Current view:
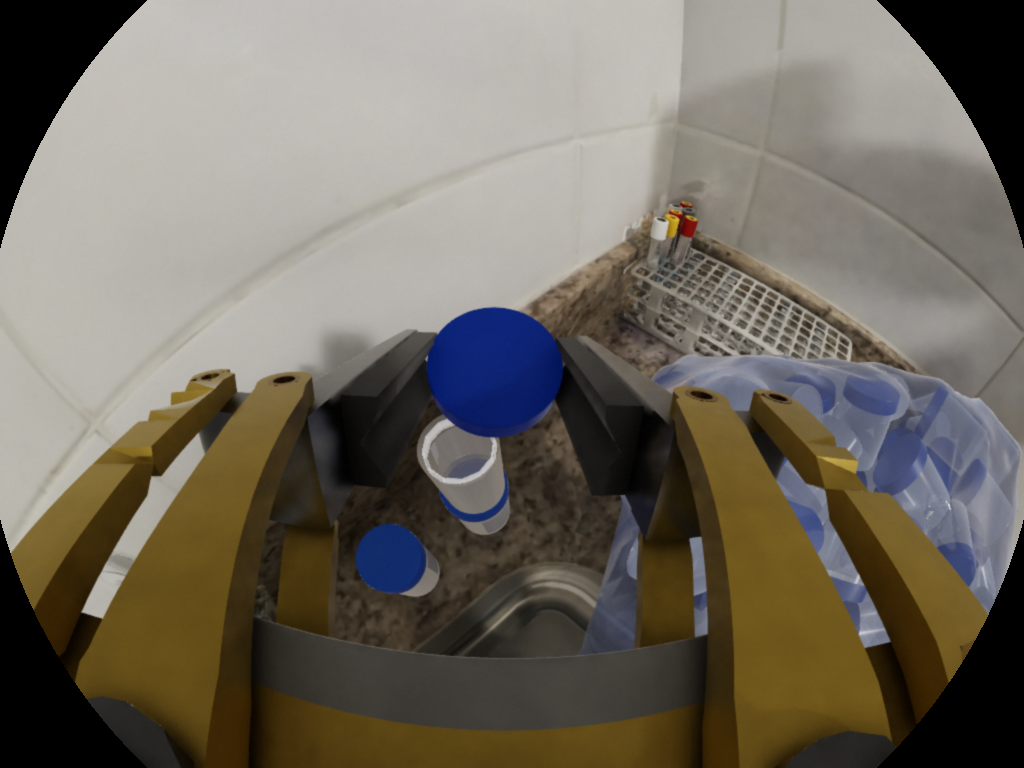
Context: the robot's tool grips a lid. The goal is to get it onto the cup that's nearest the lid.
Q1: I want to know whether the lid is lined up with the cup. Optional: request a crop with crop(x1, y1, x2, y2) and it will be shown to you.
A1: crop(350, 230, 670, 550)
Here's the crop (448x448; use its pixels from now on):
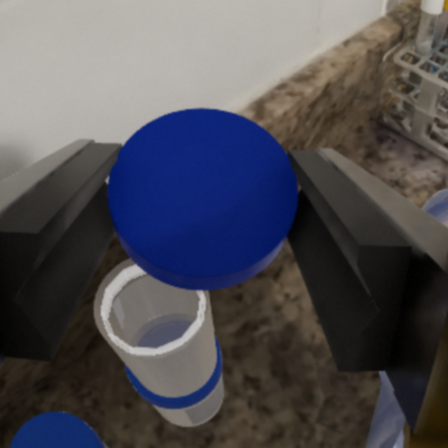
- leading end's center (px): (202, 203)
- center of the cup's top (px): (151, 303)
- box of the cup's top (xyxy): [101, 260, 203, 351]
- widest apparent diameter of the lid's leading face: 179 px
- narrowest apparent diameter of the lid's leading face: 160 px
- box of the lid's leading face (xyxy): [112, 129, 291, 290]
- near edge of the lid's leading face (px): (228, 287)
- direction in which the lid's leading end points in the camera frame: [-0.07, 0.43, 0.90]
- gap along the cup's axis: 66 mm
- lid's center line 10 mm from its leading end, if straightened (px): (197, 176)
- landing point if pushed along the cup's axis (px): (223, 320)
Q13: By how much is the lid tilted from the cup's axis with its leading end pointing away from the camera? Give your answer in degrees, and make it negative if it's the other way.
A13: 15
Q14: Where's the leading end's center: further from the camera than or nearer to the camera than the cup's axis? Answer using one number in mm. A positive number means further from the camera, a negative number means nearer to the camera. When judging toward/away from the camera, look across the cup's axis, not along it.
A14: -16
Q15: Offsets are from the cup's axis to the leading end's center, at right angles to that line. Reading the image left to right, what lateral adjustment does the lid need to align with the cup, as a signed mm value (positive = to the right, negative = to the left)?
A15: -23 mm
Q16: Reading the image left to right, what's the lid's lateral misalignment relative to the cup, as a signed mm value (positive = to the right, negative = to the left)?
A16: +23 mm
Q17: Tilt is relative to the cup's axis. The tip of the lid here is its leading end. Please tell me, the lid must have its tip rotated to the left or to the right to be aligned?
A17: To the right.
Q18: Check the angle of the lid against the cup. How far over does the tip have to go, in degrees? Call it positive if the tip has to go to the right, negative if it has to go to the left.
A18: +4°
